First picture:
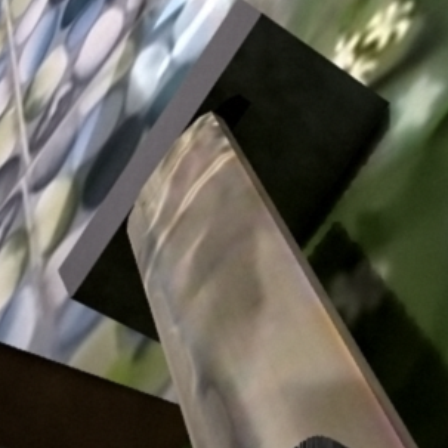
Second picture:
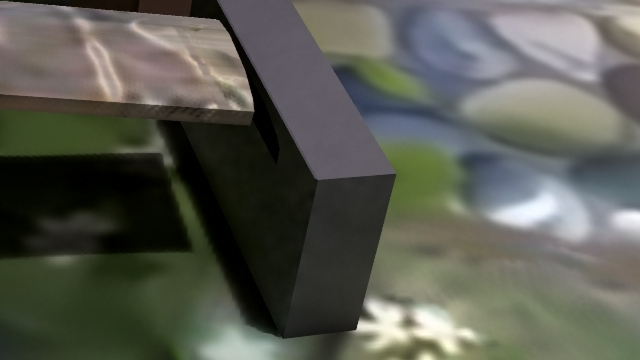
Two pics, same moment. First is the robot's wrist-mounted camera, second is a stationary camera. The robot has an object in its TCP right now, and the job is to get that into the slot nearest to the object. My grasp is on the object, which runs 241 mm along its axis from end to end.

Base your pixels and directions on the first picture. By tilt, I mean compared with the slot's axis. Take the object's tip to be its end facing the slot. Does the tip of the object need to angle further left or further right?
Further left

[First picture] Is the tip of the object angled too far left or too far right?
Too far right

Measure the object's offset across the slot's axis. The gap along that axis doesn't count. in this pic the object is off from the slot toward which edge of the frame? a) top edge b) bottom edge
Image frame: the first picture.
b

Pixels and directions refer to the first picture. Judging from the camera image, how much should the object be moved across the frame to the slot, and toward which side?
10 mm toward the right
